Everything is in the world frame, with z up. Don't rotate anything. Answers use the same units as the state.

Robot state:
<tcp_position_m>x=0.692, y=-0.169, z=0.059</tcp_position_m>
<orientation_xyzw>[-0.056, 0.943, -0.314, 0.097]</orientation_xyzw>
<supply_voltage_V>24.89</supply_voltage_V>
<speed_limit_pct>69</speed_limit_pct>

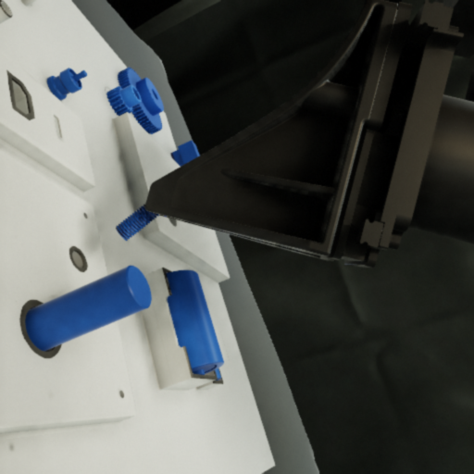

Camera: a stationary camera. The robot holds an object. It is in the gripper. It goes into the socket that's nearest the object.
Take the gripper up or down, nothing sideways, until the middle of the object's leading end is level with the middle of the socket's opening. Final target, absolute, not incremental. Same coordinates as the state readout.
x=0.692, y=-0.169, z=0.035

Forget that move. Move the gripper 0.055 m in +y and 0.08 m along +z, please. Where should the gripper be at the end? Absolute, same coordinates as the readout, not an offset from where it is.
x=0.692, y=-0.114, z=0.139
